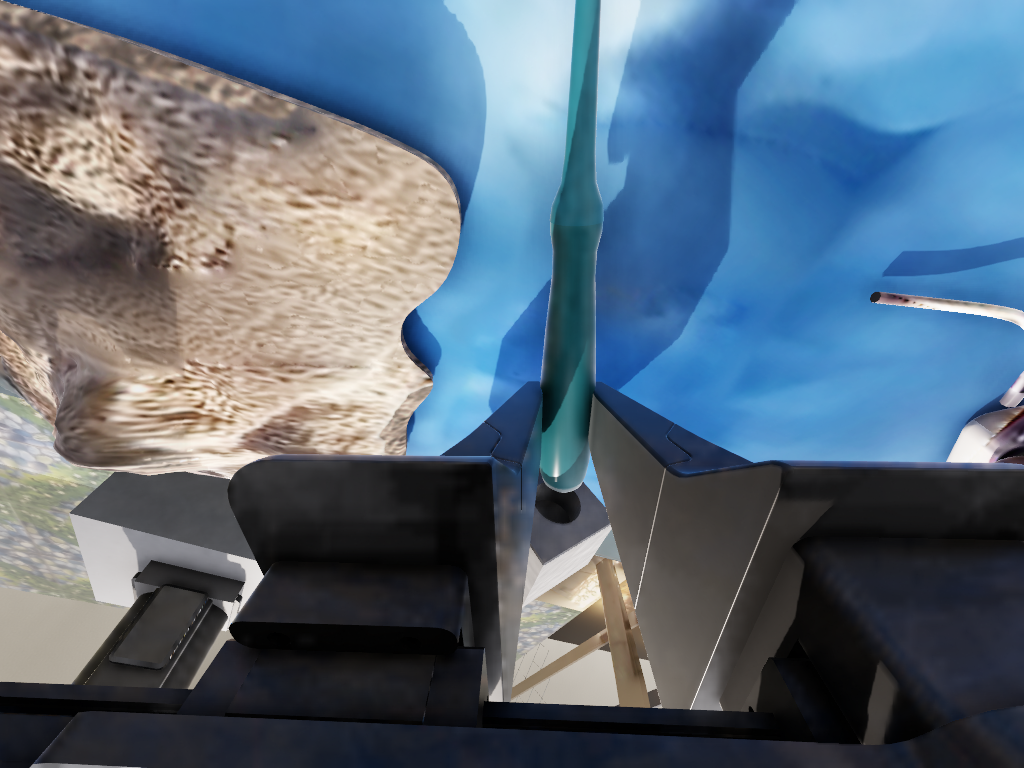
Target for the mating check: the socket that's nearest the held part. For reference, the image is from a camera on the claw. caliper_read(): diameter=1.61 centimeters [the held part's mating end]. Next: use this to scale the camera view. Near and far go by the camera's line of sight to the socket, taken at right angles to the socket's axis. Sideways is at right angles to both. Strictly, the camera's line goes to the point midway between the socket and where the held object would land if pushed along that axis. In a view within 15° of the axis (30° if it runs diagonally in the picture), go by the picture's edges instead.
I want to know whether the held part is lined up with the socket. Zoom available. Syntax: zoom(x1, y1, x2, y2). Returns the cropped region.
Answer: zoom(460, 270, 730, 540)
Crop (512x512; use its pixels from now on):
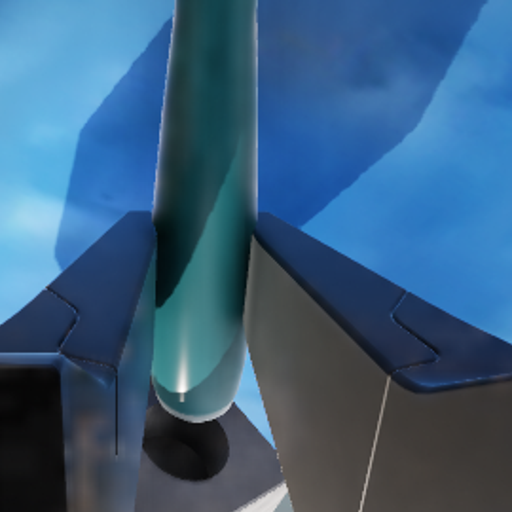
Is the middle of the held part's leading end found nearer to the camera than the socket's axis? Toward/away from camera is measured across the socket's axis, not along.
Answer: Yes
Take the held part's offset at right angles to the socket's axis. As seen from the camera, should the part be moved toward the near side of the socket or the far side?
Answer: far
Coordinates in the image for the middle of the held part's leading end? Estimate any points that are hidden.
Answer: [194, 397]
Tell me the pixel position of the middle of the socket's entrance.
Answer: [184, 438]
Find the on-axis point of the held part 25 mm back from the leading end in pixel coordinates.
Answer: [200, 290]
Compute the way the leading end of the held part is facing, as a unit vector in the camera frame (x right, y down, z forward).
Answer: [0.04, 0.82, 0.57]
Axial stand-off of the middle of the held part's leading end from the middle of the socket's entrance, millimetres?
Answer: 12 mm
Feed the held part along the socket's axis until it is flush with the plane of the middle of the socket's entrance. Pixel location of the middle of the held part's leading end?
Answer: [175, 438]
